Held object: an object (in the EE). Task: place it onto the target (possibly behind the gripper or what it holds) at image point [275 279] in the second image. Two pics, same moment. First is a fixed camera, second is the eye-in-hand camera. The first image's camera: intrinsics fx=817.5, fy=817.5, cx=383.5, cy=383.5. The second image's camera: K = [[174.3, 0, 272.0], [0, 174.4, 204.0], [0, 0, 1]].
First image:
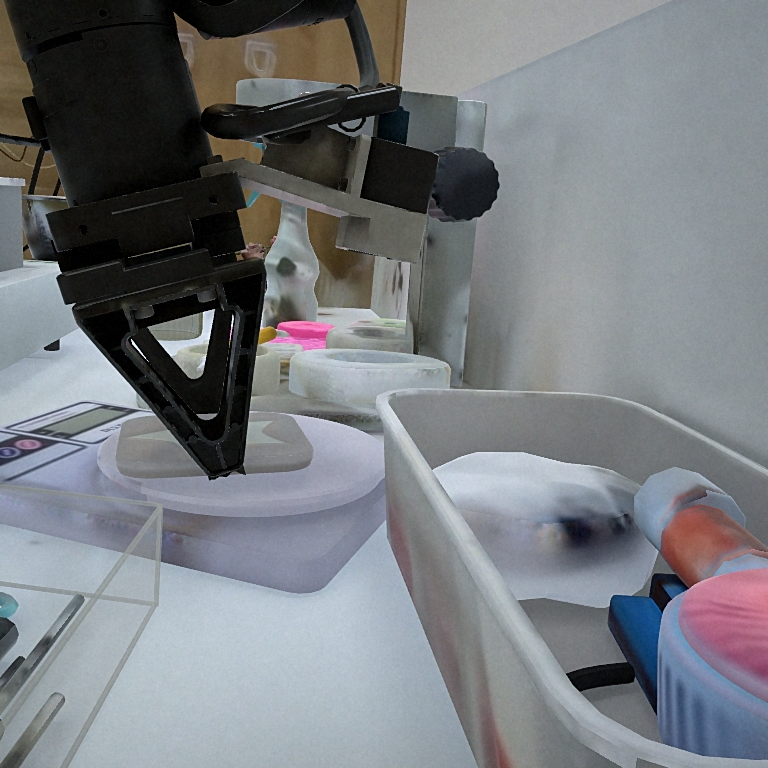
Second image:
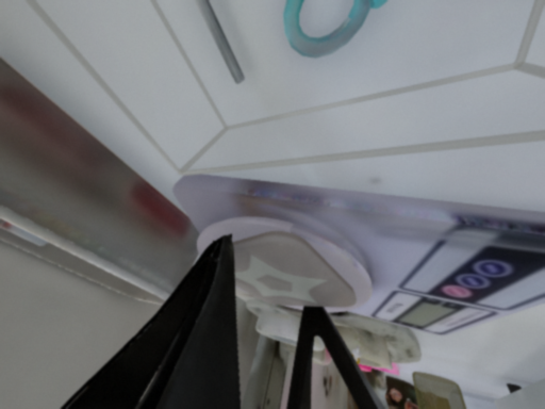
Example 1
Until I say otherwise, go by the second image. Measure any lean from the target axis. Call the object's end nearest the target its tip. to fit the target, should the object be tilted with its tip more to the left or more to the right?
right
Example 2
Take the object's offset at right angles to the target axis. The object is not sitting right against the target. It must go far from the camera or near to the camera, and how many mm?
Far from the camera, by 22.9 mm.
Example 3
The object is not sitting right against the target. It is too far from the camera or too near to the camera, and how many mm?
Too near to the camera, by 22.9 mm.
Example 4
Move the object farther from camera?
Yes
